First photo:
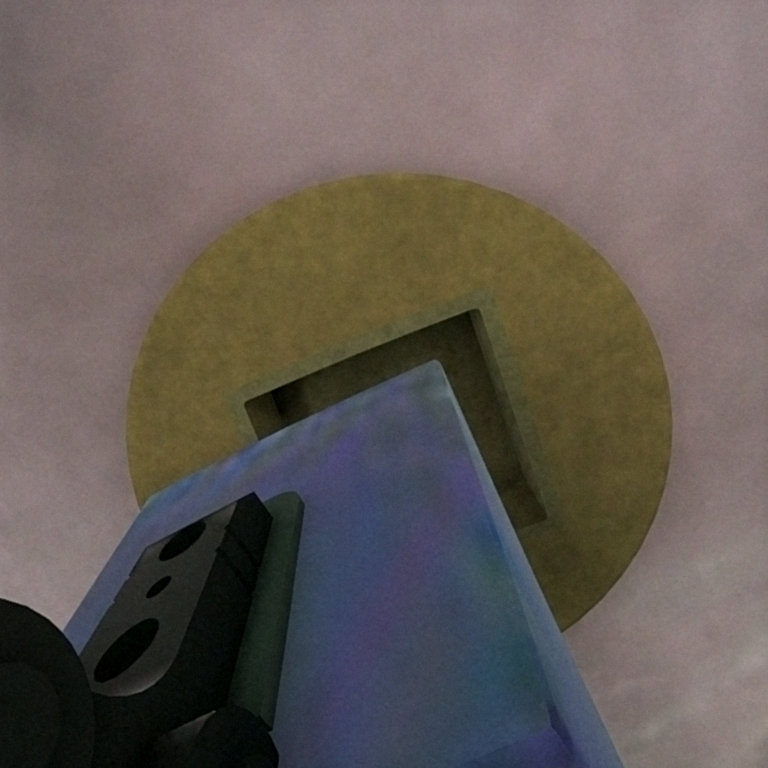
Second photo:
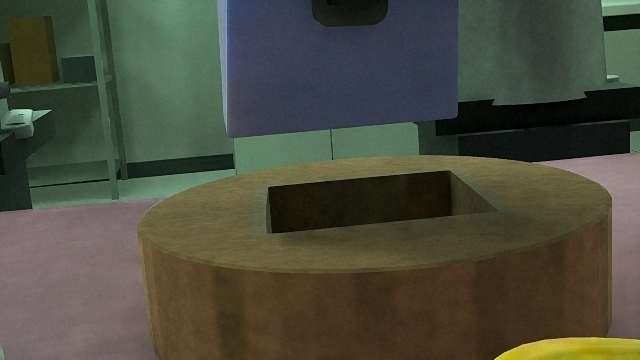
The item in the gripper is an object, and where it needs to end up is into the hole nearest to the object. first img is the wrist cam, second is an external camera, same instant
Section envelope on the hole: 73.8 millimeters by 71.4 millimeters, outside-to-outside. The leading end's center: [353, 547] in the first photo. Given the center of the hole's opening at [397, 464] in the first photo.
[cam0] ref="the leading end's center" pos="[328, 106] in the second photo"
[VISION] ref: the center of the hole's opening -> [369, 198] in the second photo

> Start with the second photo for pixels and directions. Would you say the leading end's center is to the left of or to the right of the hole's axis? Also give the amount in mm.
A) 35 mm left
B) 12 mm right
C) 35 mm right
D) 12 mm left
D
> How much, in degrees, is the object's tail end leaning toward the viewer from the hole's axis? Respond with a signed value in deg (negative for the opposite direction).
+5.3
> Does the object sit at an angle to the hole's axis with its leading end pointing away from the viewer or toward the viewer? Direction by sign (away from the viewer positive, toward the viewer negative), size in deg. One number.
+5.3
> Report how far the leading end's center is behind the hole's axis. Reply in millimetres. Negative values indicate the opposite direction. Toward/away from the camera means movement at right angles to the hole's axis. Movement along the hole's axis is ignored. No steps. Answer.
-3
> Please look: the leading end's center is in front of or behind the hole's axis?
In front
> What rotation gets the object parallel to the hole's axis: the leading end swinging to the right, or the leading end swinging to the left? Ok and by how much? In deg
1.5° right
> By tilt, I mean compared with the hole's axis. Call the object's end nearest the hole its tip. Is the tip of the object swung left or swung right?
It's swung left.
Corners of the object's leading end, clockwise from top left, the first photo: [137, 491], [436, 356], [544, 596], [288, 695]
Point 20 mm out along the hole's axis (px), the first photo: [399, 496]
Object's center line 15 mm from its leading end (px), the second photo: [326, 62]
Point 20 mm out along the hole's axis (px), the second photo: [366, 142]
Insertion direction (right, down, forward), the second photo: [0.07, 0.98, 0.21]
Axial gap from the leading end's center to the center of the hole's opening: 34 mm
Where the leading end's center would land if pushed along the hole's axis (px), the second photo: [334, 202]
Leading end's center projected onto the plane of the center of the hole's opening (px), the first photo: [360, 483]
